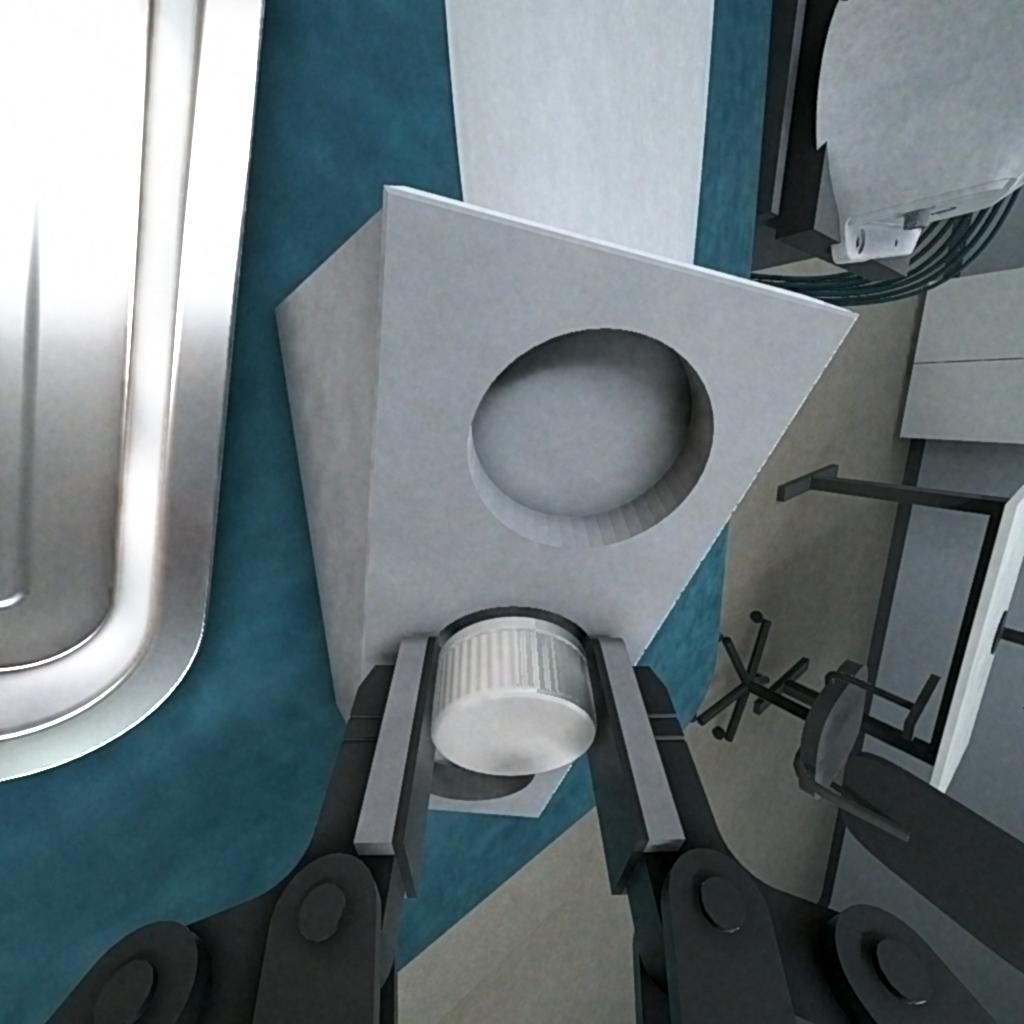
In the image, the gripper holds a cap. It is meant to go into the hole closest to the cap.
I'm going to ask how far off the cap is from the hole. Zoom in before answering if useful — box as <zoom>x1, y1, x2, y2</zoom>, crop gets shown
<zoom>310, 530, 670, 890</zoom>
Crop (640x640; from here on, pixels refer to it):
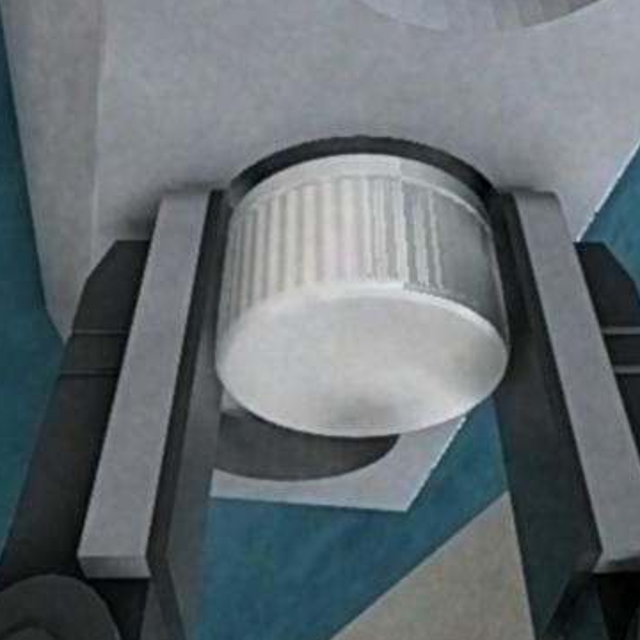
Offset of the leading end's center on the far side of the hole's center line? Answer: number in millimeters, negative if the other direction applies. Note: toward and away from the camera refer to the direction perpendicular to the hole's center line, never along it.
-3.3
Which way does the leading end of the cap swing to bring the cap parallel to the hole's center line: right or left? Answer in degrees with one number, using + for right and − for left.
0
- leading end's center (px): [359, 240]
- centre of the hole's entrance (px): [359, 237]
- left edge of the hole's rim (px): [209, 240]
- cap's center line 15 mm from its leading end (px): [362, 360]
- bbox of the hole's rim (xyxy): [208, 136, 508, 318]
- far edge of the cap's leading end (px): [360, 313]
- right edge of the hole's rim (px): [508, 235]
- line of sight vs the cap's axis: 55°
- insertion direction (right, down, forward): [-0.01, -0.59, 0.81]
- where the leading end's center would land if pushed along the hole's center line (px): [359, 221]
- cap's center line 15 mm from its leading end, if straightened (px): [361, 360]
